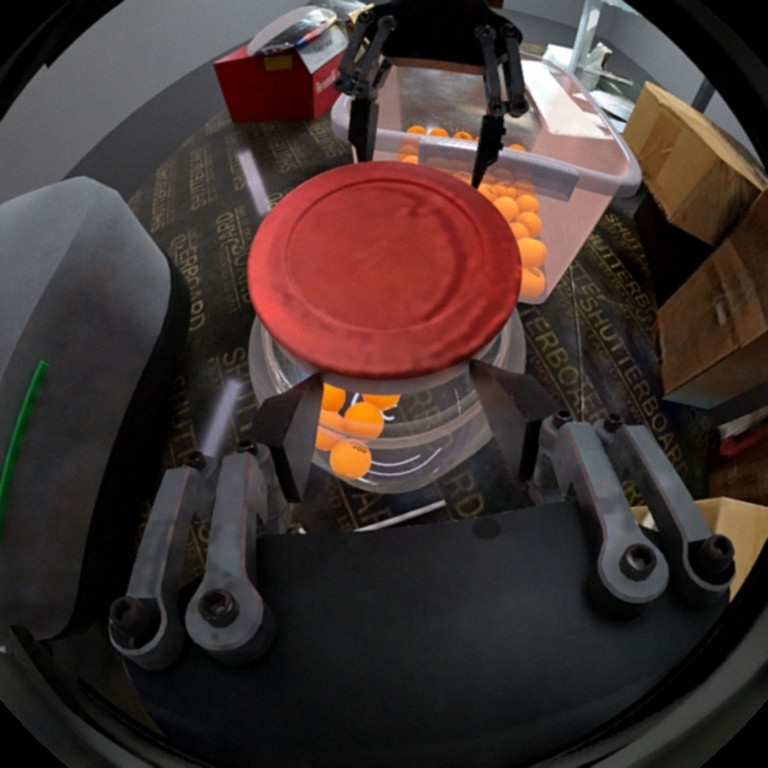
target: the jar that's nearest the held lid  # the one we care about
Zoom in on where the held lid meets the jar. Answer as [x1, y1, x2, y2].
[70, 40, 540, 510]
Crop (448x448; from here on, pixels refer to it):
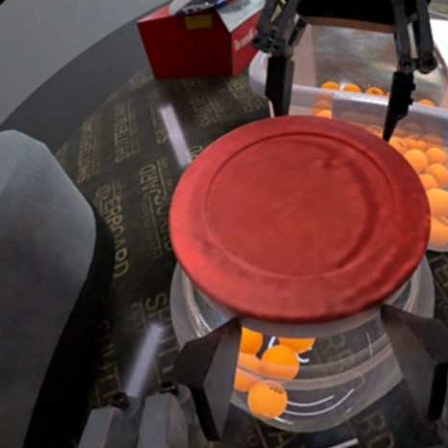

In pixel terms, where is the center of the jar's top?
(300, 251)

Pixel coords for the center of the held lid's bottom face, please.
(299, 219)

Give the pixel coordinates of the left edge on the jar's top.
(182, 259)

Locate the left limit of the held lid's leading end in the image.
(182, 227)

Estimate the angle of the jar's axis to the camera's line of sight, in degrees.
34°

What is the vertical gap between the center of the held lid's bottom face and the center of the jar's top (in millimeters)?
17.9 mm

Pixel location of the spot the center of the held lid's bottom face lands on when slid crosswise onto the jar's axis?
(299, 232)

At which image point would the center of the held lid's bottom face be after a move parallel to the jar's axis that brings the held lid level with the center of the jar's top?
(300, 239)

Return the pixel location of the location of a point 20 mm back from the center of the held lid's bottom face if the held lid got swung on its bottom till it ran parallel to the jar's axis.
(298, 193)

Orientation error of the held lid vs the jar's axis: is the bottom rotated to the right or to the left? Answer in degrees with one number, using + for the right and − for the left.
-1

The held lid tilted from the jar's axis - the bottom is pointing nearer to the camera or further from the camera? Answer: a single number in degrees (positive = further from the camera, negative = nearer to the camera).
4

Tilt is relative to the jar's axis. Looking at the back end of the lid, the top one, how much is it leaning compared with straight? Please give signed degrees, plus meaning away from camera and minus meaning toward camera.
-4°

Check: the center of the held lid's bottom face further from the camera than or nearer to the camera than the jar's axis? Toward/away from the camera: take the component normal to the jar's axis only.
Further
